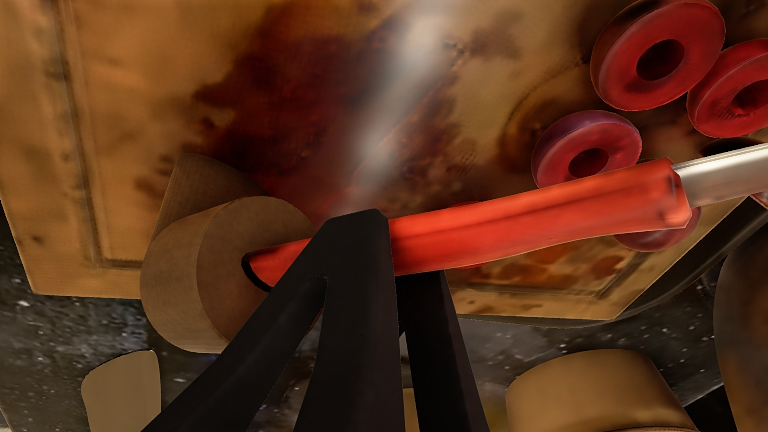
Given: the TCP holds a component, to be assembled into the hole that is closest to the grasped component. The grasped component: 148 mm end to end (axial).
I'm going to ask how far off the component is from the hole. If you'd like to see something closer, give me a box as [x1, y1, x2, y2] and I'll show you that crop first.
[170, 92, 510, 432]
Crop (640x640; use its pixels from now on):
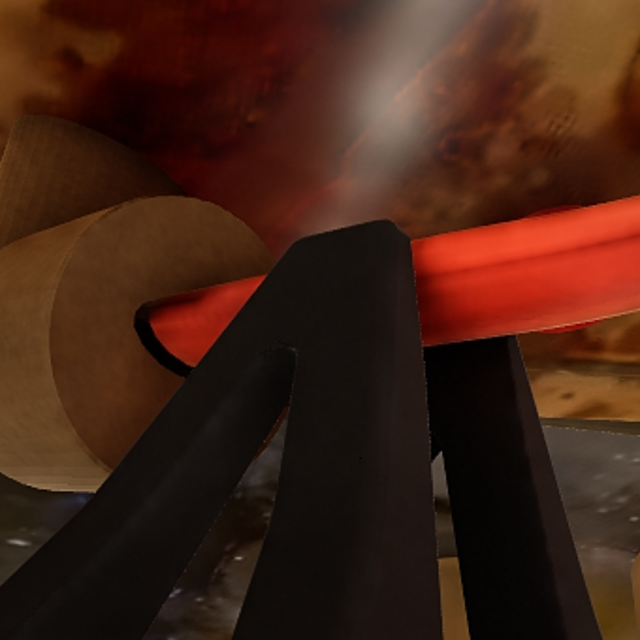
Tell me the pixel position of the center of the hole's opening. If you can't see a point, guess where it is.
(188, 339)
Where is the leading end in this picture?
(191, 337)
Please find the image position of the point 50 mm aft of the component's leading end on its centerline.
(506, 280)
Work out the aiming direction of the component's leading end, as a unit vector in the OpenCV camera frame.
[-0.77, 0.18, 0.61]
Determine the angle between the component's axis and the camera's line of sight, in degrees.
38°
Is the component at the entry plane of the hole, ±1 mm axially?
Yes
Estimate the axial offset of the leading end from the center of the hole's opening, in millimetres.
0.6 mm
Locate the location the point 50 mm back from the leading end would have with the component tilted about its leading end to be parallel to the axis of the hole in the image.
(493, 290)
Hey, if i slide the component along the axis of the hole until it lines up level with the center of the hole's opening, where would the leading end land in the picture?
(188, 338)
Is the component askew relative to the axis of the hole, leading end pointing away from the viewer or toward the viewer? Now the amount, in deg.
Toward, 3°
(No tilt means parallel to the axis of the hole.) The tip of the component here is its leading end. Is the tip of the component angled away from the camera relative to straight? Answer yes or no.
no
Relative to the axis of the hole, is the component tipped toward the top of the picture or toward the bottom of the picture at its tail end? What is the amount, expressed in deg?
Up, 1°
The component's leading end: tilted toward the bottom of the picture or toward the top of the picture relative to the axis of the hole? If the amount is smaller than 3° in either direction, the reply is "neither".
neither
